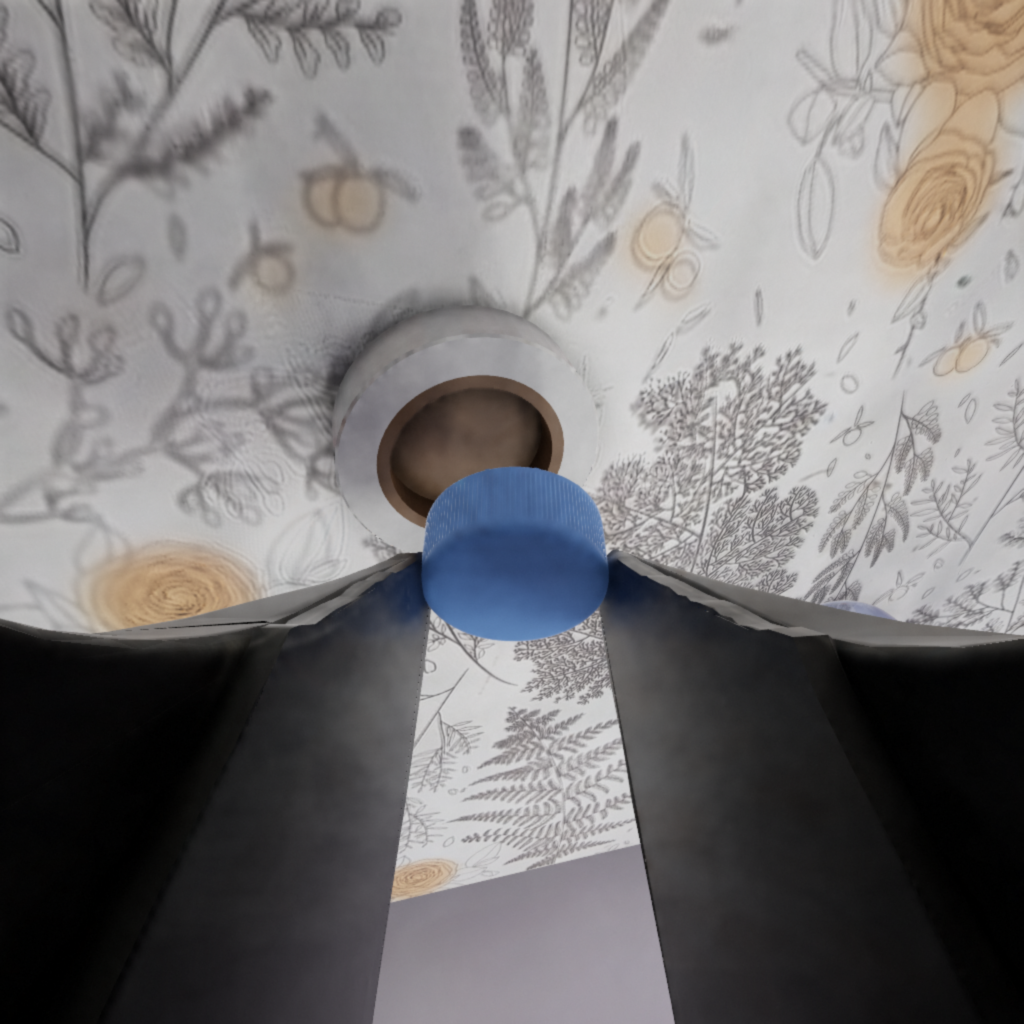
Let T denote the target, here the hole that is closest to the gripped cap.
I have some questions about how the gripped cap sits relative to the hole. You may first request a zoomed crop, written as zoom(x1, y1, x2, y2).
zoom(290, 280, 690, 680)
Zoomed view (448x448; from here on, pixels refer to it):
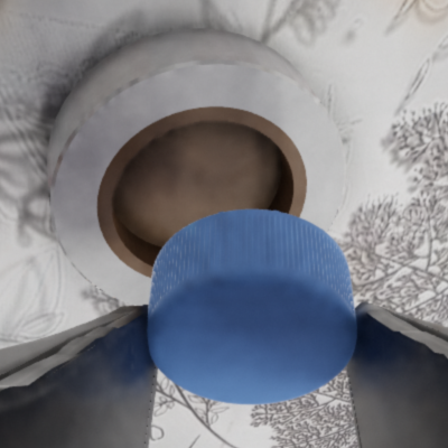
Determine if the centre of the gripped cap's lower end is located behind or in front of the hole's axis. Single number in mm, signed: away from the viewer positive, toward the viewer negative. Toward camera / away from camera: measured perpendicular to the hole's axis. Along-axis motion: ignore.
-1.1
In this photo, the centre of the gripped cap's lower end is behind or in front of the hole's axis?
in front
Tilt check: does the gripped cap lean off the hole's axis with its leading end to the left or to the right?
right
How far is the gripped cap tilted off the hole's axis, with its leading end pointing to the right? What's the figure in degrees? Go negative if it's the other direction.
14.4
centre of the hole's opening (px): (205, 203)
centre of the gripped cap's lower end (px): (250, 282)
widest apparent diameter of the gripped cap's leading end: 197 px
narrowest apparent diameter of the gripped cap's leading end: 136 px
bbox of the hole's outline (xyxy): [112, 121, 293, 274]
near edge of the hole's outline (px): (176, 127)
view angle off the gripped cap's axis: 46.7°
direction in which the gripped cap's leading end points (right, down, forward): [-0.01, -0.71, 0.71]
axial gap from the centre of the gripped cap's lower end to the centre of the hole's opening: 26.0 mm
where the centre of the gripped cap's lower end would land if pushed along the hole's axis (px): (217, 194)
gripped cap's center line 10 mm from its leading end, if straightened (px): (266, 324)
